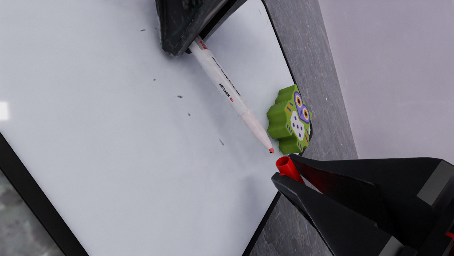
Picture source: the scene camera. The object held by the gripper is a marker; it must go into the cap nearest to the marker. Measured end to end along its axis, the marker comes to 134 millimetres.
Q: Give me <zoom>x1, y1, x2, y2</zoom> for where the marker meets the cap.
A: <zoom>220, 80, 320, 180</zoom>
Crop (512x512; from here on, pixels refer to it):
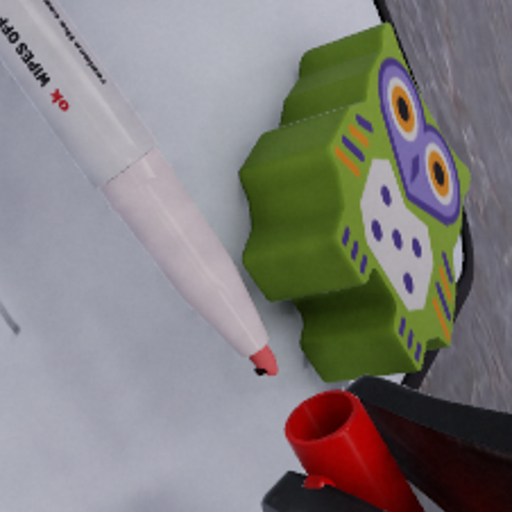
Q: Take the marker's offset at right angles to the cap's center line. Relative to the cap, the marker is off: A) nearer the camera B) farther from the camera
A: B
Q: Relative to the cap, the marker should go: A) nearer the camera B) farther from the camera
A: A
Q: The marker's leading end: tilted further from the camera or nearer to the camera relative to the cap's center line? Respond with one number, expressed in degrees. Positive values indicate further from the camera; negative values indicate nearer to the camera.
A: -16
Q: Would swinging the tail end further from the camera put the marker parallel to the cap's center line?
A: no
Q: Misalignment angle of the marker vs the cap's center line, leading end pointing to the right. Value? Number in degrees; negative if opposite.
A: 5
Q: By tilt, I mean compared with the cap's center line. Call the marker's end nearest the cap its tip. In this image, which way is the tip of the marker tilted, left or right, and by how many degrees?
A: Right, 5 degrees
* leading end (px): (274, 375)
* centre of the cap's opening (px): (320, 416)
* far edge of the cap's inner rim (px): (310, 400)
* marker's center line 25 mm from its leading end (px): (160, 216)
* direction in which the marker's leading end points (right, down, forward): [0.59, 0.81, 0.04]
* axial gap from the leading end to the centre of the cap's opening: 7.8 mm
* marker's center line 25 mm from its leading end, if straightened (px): (180, 219)
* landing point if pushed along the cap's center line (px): (301, 420)
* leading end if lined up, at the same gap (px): (293, 371)
